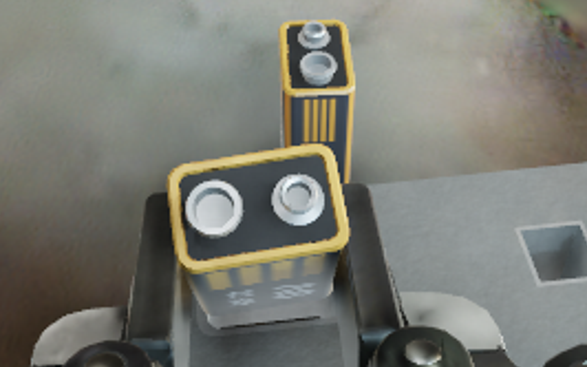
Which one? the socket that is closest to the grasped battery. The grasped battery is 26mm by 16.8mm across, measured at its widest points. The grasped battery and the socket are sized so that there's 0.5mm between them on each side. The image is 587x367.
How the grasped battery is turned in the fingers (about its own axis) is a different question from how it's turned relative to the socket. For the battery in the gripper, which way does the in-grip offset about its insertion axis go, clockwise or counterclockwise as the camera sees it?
counterclockwise
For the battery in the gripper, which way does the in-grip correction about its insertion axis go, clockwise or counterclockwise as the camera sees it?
clockwise
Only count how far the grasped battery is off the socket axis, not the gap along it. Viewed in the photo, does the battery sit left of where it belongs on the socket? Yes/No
Yes
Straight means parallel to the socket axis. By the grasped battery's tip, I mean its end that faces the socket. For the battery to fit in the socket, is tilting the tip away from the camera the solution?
No
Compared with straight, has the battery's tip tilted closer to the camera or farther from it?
Farther from the camera.
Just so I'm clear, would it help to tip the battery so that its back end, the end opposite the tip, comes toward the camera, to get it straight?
No
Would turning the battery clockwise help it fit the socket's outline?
Yes.
